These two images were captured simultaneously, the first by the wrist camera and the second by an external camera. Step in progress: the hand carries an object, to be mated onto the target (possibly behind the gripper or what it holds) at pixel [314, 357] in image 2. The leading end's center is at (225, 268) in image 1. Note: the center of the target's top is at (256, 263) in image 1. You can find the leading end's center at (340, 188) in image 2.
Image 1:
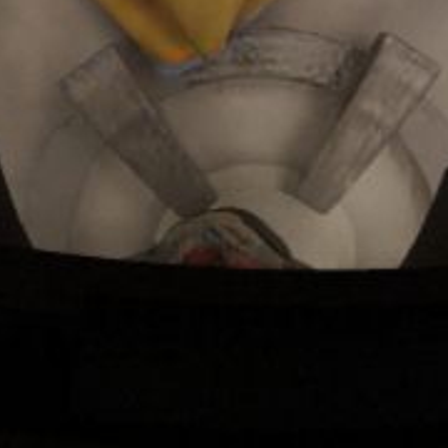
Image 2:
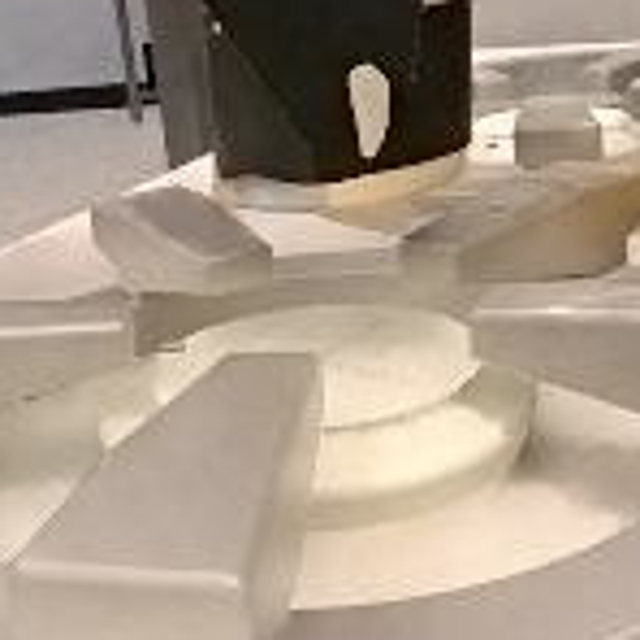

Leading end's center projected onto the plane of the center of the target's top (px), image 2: (352, 331)

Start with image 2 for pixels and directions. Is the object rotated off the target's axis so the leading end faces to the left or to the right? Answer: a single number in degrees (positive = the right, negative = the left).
1.4
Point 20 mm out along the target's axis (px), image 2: (300, 198)

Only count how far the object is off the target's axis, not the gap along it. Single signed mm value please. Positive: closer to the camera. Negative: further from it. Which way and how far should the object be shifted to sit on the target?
8.6

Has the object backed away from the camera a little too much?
Yes
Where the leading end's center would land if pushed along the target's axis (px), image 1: (225, 243)

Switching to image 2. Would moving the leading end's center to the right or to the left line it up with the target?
Left

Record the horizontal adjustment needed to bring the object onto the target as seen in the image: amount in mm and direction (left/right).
5.1 mm left
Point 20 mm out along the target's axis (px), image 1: (259, 291)

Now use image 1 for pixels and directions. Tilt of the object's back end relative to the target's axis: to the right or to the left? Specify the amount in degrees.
Left, 1.1°

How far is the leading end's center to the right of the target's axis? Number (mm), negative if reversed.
-7.7
